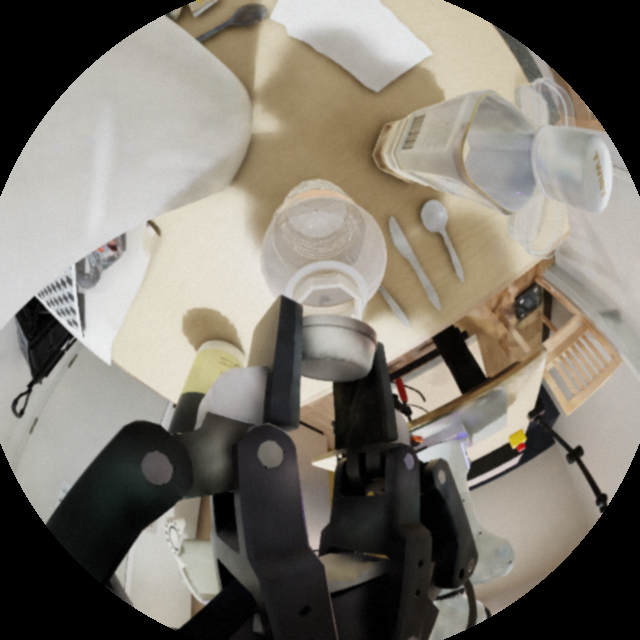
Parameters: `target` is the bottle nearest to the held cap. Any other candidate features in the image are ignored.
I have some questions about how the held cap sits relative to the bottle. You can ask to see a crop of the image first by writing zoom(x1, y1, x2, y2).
zoom(250, 260, 420, 430)
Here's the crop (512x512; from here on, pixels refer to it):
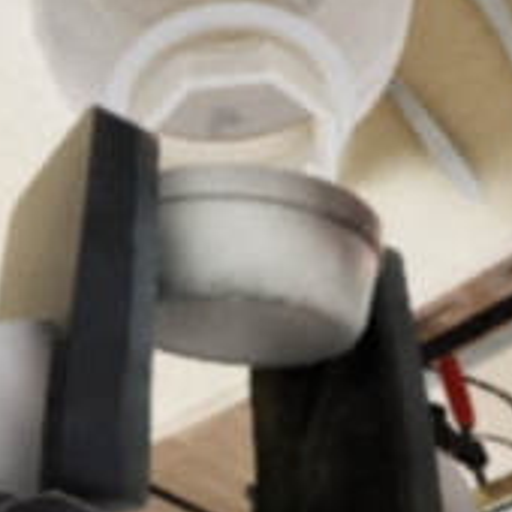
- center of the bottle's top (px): (237, 162)
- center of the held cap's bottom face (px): (243, 233)
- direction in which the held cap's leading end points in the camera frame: [0.11, -0.86, 0.49]
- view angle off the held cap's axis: 64°
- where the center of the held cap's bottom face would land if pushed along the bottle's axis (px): (238, 188)
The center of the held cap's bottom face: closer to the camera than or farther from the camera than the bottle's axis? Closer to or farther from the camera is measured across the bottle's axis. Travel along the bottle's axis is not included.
farther
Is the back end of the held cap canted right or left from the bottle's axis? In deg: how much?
left, 11°
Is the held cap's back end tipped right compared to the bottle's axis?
no
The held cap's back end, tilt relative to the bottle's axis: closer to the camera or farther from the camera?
farther
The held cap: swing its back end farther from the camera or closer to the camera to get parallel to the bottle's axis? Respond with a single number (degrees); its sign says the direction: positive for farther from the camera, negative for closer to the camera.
-22
